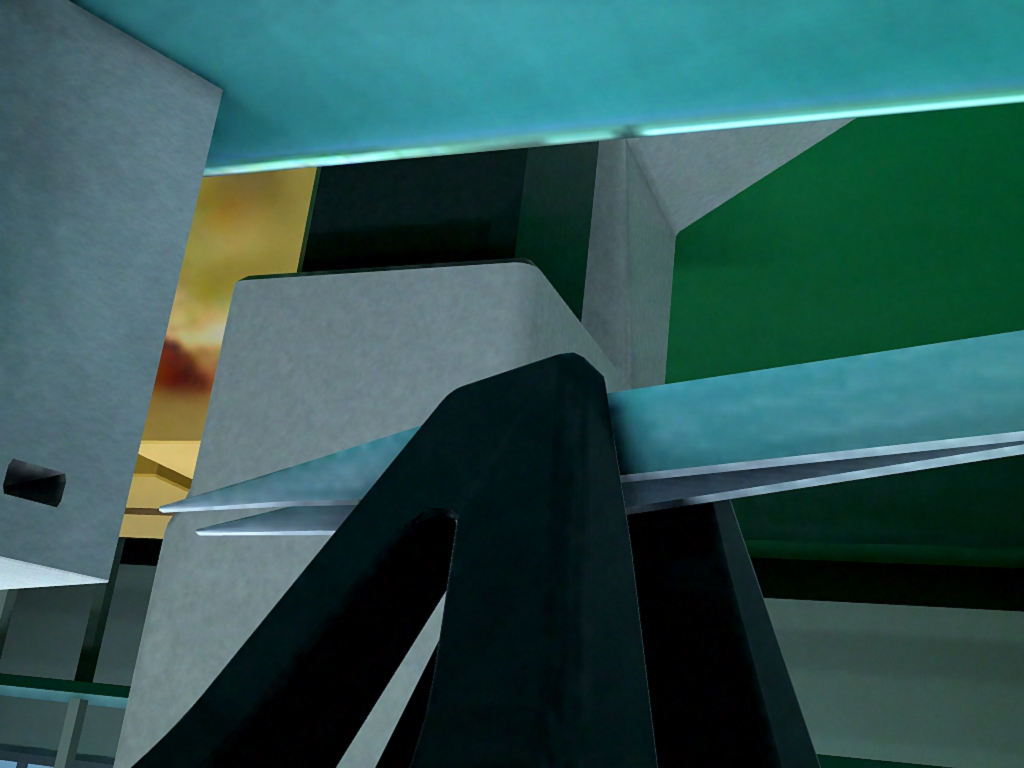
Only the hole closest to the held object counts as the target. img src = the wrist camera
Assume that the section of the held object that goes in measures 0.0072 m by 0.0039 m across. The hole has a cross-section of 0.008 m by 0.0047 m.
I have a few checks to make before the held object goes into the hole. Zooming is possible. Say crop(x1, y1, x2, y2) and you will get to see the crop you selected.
crop(0, 248, 520, 768)
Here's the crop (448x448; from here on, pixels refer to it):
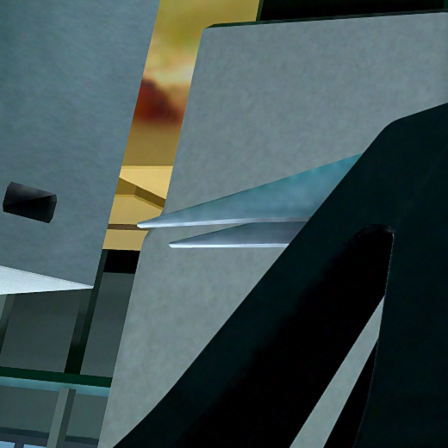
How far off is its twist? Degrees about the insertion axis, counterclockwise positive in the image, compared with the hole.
-16
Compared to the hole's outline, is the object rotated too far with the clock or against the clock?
with
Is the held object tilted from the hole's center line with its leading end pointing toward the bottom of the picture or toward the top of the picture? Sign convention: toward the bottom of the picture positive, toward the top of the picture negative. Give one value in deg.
+1
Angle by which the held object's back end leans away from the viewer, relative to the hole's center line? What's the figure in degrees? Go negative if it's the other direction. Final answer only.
0
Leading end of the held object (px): (155, 235)
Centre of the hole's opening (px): (30, 202)
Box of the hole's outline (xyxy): [0, 180, 58, 224]
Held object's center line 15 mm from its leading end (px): (221, 224)
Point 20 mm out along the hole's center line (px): (94, 189)
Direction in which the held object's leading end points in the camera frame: [-0.72, 0.16, 0.67]
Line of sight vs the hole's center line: 25 deg
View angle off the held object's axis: 31 deg
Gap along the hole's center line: 34.1 mm
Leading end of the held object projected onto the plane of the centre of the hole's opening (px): (37, 250)
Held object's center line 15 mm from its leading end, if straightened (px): (222, 226)
